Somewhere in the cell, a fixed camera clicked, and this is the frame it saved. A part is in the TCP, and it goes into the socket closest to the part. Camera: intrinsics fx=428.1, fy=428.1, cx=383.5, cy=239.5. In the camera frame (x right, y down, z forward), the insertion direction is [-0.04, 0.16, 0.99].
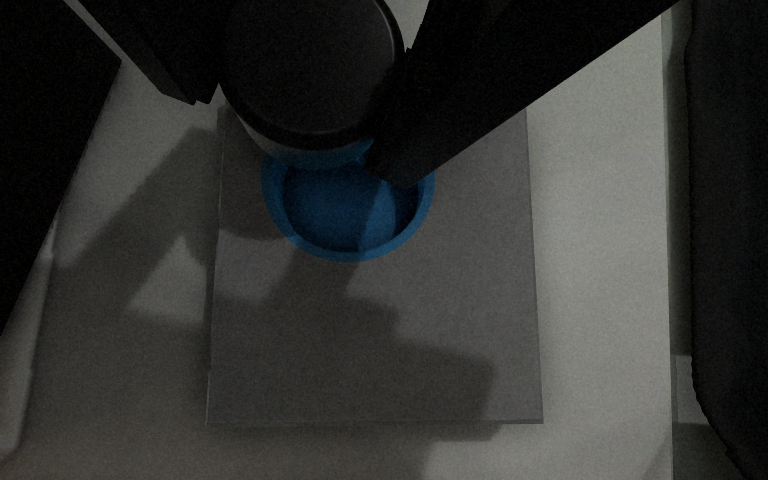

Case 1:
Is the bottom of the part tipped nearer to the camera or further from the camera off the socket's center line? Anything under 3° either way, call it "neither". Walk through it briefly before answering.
If it were straight, the part would be seen about 28° from end-on
It's seen about 19° from end-on
Its tail end leans 28 - 19 = 9° nearer to the camera, so its bottom points further from the camera
=> further

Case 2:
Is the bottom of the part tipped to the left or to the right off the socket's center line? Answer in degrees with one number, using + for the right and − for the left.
-4

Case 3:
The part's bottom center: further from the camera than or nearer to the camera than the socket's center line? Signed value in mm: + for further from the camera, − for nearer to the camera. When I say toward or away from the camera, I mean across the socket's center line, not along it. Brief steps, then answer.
Bottom at (314, 95), socket at (348, 176)
Gap along the axis ≈ 7.2 mm
Pushed straight in, it lands at (317, 110)
Its miss has a component of 70.6 px further from the camera
Scale that way ≈ 3.95 px/mm
Offset = 70.6 / 3.95 = 17.9 mm
=> 17.9

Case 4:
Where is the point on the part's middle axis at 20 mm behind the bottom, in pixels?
(312, 58)

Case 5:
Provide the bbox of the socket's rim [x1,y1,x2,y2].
[271, 104, 425, 252]

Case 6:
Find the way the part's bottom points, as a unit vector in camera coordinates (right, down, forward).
[-0.15, 0.01, 0.99]
